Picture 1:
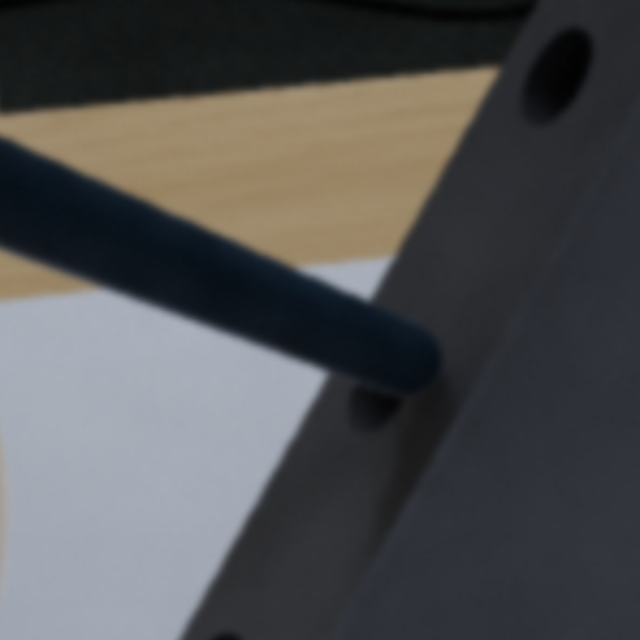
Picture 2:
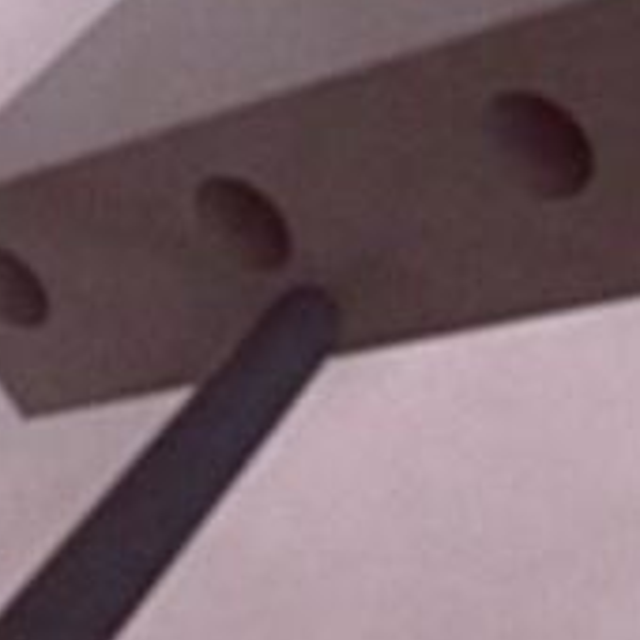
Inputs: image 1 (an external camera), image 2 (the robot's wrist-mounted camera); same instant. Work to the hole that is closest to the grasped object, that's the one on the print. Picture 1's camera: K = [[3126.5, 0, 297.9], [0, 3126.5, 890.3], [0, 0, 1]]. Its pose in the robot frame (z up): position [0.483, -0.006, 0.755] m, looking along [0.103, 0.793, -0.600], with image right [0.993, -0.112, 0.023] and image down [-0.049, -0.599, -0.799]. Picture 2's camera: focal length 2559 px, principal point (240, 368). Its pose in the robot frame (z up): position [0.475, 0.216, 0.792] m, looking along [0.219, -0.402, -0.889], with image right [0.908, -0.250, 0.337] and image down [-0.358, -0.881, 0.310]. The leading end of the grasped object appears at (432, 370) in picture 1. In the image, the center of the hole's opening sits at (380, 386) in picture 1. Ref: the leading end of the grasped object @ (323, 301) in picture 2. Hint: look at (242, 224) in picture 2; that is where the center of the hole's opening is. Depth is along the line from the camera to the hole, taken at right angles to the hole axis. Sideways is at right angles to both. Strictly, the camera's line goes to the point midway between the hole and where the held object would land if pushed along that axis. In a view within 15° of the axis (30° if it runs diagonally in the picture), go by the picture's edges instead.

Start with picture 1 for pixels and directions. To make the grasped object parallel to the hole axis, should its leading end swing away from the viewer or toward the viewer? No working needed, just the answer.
toward
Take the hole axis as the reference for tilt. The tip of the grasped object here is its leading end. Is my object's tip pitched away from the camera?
Yes.
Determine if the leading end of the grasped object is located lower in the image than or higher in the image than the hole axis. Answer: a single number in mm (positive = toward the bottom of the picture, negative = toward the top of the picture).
-2.3
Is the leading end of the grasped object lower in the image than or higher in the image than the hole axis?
higher
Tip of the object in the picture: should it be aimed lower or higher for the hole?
lower
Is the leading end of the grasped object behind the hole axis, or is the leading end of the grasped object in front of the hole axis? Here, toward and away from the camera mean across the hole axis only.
in front
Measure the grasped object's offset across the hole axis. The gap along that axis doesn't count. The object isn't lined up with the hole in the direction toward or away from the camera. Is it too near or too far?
Too near
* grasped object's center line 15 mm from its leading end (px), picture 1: (231, 288)
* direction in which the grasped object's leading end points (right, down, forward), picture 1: [0.80, 0.22, 0.56]
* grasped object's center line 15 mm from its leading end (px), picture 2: (173, 485)
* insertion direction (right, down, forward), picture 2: [0.53, -0.60, 0.60]
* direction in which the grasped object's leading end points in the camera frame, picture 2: [0.54, -0.65, 0.54]
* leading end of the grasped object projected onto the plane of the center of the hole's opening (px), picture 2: (329, 294)
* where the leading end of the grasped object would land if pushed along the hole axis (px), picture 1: (439, 374)
